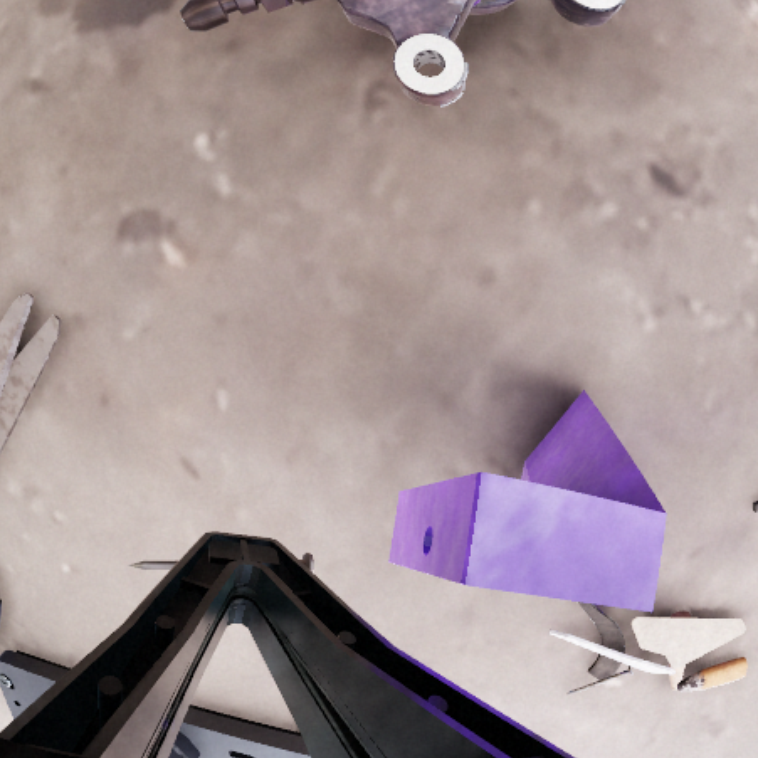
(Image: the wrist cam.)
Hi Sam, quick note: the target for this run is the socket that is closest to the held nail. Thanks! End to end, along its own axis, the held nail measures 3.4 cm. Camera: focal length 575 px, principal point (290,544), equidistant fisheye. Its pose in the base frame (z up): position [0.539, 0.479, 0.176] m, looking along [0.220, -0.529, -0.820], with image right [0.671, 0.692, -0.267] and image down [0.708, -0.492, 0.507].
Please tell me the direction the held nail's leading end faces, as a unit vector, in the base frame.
[0.70, 0.43, -0.57]
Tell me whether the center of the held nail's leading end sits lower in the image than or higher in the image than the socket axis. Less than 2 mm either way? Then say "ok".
lower
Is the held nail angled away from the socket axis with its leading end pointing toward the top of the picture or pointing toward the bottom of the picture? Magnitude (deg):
up, 8°
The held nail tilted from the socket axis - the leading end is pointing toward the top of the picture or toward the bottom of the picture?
up
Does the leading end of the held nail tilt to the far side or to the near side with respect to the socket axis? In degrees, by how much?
far side, 21°
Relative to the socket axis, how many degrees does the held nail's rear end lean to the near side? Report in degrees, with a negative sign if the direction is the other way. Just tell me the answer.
+21
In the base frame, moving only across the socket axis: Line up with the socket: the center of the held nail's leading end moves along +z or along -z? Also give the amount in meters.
-z, 0.0042 m
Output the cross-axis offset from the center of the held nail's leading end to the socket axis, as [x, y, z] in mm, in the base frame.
[-4.7, 4.6, -4.2]
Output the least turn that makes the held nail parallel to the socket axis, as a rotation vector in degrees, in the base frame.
[14, -17, 5]
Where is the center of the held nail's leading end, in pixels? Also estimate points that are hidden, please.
(309,563)
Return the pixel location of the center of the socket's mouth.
(427,540)
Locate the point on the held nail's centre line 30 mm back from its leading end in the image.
(150,565)
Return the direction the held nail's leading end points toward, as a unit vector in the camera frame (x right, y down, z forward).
[0.92, 0.00, 0.39]
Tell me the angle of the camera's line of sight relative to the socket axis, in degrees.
74°
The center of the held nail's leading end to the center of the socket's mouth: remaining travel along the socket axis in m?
0.0222 m
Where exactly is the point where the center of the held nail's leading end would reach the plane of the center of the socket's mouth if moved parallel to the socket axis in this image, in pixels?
(421,580)
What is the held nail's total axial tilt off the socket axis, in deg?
22°
